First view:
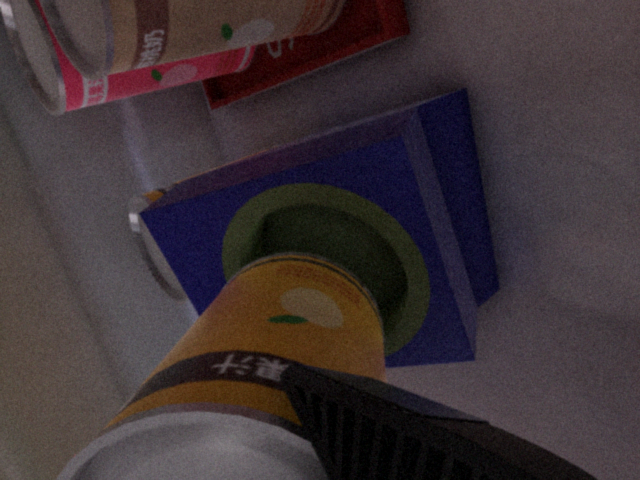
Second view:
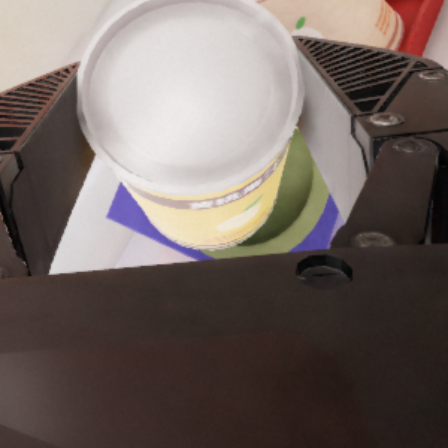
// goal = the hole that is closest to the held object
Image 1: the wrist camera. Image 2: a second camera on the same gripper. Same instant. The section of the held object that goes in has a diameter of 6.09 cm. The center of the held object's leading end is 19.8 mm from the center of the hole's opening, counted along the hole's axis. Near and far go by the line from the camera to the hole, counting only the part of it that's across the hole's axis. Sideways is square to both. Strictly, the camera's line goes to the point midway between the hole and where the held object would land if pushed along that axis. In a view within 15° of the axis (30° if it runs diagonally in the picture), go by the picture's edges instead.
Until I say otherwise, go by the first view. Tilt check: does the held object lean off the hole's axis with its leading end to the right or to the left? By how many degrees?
4° left

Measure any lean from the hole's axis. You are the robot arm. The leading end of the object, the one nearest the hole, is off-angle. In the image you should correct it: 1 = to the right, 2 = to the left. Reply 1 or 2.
1

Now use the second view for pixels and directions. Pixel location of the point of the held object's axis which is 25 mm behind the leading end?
[203, 159]

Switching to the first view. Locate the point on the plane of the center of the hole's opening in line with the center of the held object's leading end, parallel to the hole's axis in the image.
[313, 302]

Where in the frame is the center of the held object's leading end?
[296, 336]

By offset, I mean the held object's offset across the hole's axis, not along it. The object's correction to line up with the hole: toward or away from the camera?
Toward

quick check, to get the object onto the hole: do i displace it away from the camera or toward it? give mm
toward the camera, 10.1 mm

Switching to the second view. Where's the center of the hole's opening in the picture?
[242, 173]

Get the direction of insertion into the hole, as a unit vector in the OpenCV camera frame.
[0.45, 0.31, 0.84]

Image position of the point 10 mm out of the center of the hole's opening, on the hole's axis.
[234, 168]

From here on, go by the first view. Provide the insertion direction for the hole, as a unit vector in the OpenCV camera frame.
[0.29, -0.49, 0.82]

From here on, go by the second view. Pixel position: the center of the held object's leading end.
[207, 177]

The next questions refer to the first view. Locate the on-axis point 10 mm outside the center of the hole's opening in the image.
[311, 298]

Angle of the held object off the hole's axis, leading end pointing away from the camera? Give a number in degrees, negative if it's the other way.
+21

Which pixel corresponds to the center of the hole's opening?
[320, 282]

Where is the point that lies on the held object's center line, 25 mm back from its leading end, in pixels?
[284, 371]

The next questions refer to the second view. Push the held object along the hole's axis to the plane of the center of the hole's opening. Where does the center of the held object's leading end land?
[224, 185]

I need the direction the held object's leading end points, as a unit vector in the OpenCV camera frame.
[0.11, 0.41, 0.91]

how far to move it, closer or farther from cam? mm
closer, 5.2 mm
